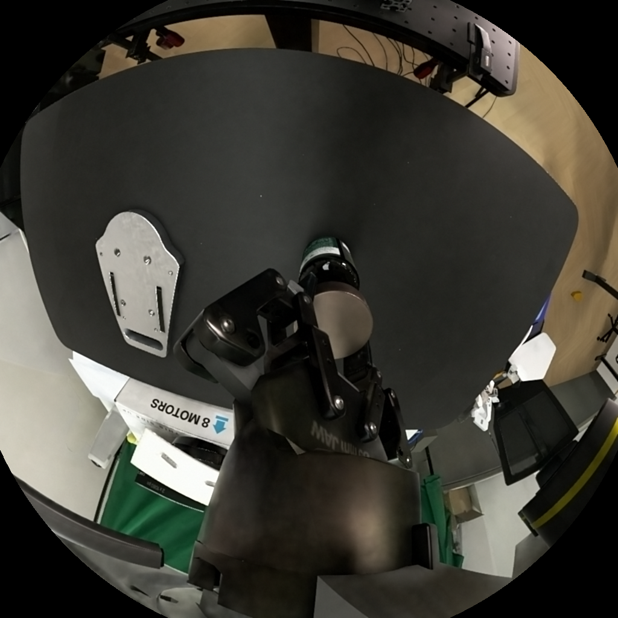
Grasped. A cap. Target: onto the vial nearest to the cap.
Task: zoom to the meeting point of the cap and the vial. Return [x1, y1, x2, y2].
[250, 240, 410, 400]
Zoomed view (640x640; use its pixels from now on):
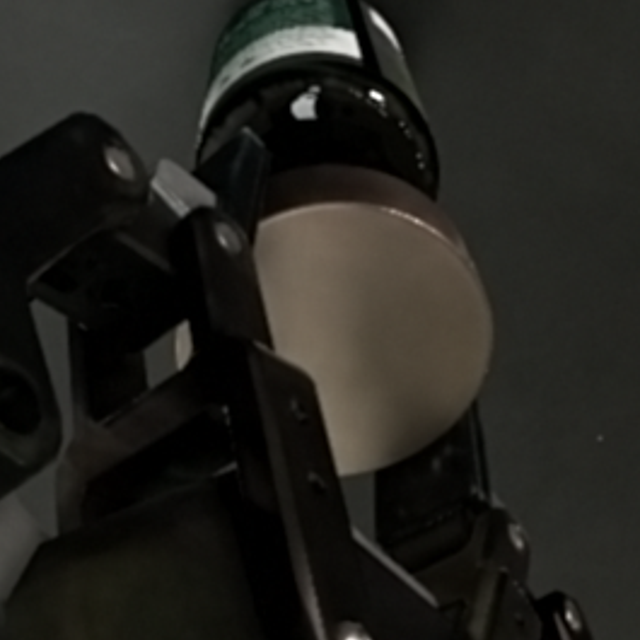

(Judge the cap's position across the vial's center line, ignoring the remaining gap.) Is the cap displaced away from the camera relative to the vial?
No

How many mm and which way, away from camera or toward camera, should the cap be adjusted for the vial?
11.1 mm away from the camera.

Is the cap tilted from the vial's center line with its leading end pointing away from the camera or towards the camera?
Away

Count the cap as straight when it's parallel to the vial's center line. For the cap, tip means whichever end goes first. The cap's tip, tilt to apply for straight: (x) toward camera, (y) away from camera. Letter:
x

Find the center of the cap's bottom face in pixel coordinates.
(328, 301)

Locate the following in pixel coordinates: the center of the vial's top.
(322, 236)

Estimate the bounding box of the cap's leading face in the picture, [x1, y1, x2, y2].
[182, 164, 471, 420]

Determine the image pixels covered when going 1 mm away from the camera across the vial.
3.8

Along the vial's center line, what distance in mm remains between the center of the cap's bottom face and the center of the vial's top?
43.7 mm

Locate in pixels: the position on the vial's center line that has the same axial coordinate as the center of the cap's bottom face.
(333, 349)

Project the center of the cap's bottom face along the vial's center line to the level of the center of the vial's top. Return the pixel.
(318, 193)

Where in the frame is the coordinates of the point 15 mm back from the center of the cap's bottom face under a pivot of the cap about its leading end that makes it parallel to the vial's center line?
(332, 350)
